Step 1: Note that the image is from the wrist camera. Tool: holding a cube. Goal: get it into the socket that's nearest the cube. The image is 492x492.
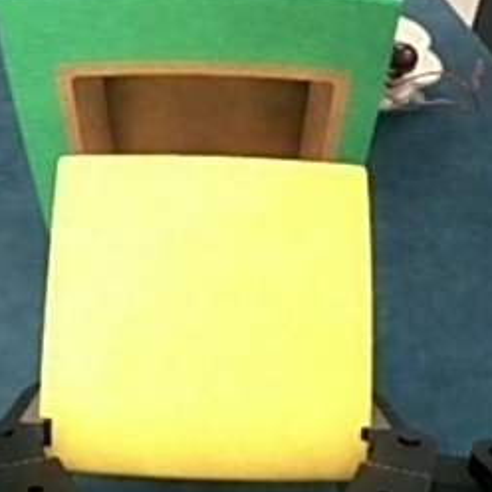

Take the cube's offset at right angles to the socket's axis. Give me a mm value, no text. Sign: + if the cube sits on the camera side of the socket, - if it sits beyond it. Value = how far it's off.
3.8
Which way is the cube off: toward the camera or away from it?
Toward the camera, 3.8 mm.
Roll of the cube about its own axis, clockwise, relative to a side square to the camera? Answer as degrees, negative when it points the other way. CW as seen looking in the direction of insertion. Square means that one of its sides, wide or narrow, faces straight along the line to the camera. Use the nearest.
1
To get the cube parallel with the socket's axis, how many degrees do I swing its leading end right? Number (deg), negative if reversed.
1
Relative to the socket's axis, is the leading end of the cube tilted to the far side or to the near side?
near side
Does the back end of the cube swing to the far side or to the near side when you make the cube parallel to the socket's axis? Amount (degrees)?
near side, 25°
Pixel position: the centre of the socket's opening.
x=201, y=175
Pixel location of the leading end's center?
x=209, y=210
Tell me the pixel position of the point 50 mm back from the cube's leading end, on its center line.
x=204, y=391
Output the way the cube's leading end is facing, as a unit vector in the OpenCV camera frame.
[0.03, -0.99, 0.16]
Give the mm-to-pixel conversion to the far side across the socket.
2.4
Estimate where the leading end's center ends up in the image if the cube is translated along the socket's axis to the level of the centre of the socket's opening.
x=211, y=166
